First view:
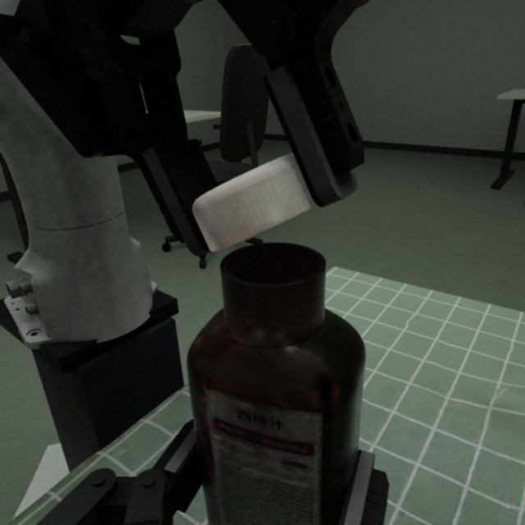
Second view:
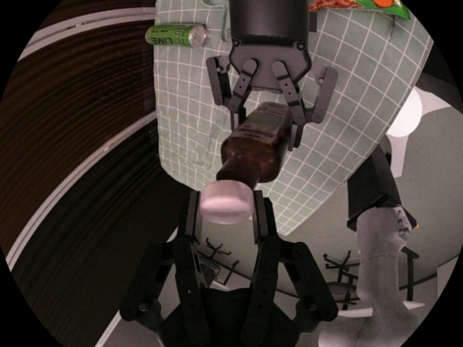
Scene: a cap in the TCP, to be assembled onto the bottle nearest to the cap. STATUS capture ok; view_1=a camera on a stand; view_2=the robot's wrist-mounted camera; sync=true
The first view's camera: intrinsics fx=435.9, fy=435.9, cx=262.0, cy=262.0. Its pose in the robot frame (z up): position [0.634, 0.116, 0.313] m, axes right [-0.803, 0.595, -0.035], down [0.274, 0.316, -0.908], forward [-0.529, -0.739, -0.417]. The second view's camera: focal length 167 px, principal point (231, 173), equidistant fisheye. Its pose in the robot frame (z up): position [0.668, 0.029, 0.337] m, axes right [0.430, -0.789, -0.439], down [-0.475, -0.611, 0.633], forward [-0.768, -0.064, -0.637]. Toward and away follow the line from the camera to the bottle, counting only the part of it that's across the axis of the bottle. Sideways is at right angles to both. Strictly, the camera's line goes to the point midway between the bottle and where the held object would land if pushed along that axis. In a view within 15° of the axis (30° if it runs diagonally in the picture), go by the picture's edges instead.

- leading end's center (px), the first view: (271, 223)
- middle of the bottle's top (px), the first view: (272, 262)
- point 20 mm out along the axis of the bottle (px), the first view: (271, 203)
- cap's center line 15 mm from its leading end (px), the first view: (250, 179)
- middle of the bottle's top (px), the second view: (233, 184)
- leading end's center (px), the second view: (226, 196)
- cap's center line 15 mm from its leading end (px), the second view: (226, 212)
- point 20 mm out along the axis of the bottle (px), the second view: (222, 202)
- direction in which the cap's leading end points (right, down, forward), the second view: [-0.02, -0.75, 0.66]
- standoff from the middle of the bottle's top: 13.3 mm
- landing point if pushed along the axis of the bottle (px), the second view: (233, 184)
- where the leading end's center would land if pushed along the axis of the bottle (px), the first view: (272, 262)

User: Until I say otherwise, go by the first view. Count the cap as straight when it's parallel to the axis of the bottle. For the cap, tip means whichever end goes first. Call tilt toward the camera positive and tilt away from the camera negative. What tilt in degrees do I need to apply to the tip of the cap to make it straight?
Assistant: -15°

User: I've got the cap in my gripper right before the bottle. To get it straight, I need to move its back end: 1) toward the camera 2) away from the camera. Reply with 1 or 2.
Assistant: 1

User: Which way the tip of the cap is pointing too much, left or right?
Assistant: It points too much to the right.

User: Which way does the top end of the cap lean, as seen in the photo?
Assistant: Left

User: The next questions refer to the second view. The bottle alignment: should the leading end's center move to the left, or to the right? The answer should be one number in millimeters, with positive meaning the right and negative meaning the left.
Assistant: 0.0
